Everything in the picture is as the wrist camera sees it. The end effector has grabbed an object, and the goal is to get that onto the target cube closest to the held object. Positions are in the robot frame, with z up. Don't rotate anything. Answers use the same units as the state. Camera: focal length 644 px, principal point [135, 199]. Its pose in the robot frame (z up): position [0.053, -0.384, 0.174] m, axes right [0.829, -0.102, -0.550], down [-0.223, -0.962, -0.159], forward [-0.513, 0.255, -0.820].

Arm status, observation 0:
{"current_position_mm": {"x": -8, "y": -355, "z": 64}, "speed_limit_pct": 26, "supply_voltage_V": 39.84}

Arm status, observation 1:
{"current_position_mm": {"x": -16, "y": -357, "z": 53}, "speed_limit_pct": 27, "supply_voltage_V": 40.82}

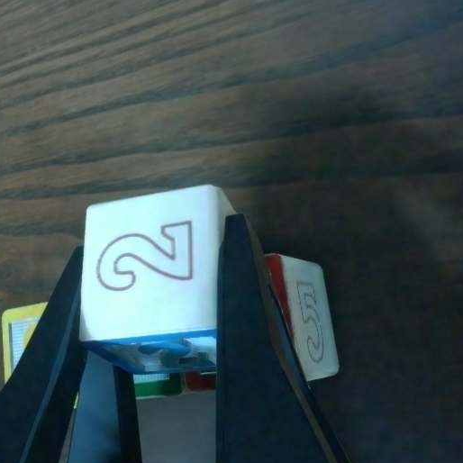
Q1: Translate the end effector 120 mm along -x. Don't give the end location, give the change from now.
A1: {"x": -120, "y": 0, "z": 0}
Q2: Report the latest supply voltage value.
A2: 40.82 V
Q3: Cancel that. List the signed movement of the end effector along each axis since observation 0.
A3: {"x": -8, "y": -2, "z": -11}
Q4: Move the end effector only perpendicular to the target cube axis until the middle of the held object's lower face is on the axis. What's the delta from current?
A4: {"x": 4, "y": -4, "z": 0}
